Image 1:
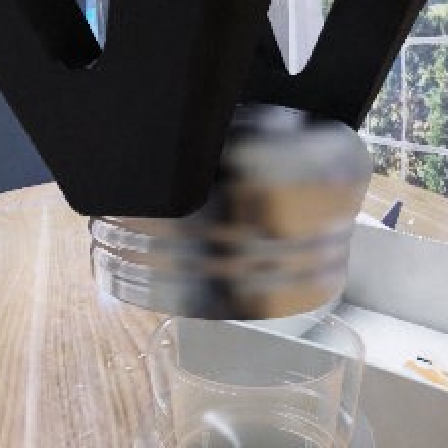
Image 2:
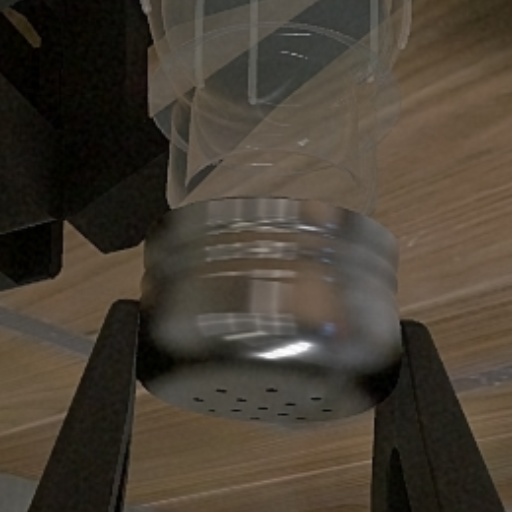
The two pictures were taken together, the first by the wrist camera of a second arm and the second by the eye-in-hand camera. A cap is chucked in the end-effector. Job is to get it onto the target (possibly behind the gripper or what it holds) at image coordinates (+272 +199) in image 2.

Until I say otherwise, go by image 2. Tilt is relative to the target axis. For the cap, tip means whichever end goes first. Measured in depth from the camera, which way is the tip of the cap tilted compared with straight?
Toward the camera
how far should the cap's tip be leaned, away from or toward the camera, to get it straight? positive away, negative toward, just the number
+6°
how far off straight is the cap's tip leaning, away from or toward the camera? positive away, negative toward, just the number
-6°
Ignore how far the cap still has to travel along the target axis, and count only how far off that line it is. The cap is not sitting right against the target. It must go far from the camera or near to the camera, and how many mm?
Far from the camera, by 5.5 mm.
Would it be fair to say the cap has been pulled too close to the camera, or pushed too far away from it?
pulled
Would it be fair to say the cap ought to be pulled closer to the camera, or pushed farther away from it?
pushed
